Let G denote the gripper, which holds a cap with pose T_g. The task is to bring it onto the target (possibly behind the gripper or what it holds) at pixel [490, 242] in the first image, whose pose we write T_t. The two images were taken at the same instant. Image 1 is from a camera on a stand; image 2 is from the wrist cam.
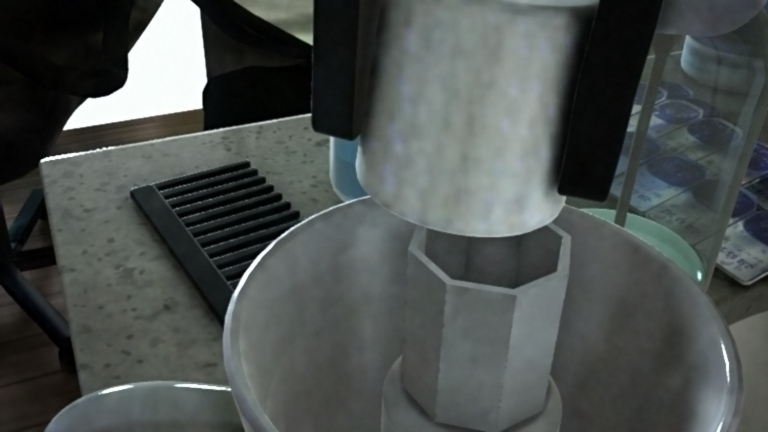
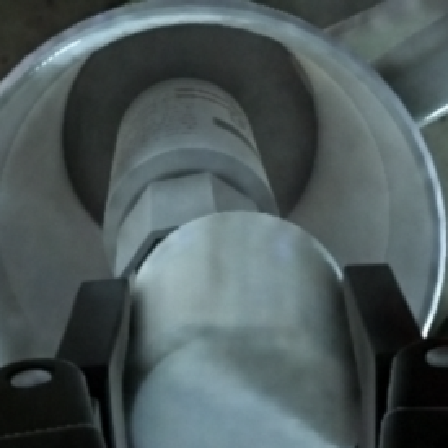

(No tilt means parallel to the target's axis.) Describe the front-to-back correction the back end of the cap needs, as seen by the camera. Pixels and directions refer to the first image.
Leaning toward the camera
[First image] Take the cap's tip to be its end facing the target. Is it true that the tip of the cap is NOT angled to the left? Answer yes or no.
no
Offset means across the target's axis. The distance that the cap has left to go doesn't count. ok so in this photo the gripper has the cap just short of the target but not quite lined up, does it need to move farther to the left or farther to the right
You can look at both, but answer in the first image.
farther to the right
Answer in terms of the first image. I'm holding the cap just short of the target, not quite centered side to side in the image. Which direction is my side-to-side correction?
Rightward.
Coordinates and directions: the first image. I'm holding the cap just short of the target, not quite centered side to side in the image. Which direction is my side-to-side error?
Leftward.
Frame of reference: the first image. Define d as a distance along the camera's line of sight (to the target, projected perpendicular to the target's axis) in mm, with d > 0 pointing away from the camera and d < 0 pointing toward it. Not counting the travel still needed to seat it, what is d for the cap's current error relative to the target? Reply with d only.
-1.1
